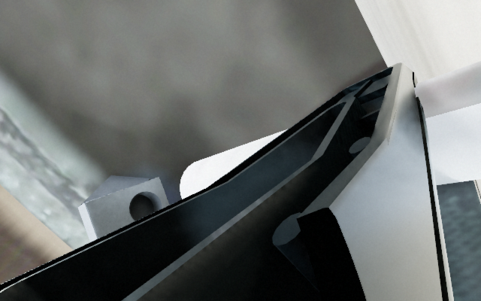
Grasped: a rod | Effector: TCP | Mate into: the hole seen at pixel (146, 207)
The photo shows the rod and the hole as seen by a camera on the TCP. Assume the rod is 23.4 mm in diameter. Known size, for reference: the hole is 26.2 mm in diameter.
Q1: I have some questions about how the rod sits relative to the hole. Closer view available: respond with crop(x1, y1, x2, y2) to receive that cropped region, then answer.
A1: crop(30, 91, 240, 301)
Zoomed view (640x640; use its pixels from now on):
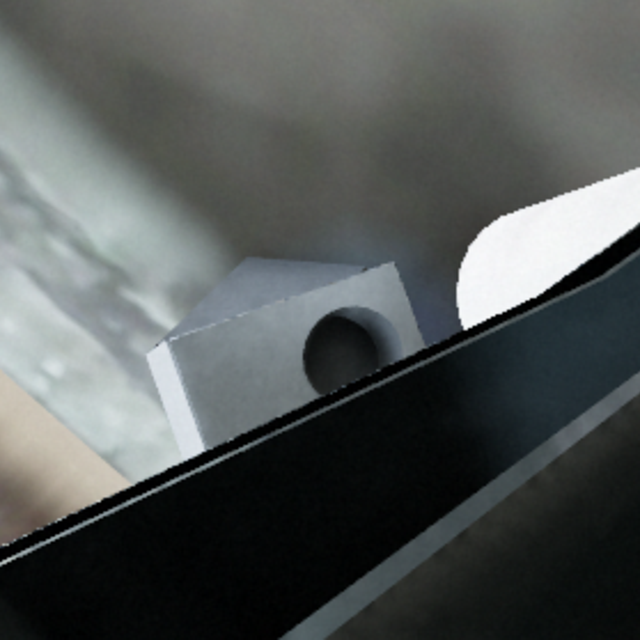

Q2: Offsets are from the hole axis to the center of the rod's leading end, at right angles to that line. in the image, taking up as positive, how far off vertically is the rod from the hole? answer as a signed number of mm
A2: -5.6 mm

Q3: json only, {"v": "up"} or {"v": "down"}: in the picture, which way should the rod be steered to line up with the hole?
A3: {"v": "up"}
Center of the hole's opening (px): (354, 355)
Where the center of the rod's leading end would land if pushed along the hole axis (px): (286, 374)

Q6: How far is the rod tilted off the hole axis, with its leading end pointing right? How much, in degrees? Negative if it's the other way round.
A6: 3

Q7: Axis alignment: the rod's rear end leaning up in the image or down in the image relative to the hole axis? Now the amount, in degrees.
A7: Down, 3 degrees
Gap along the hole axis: 147.6 mm
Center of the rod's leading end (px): (539, 295)
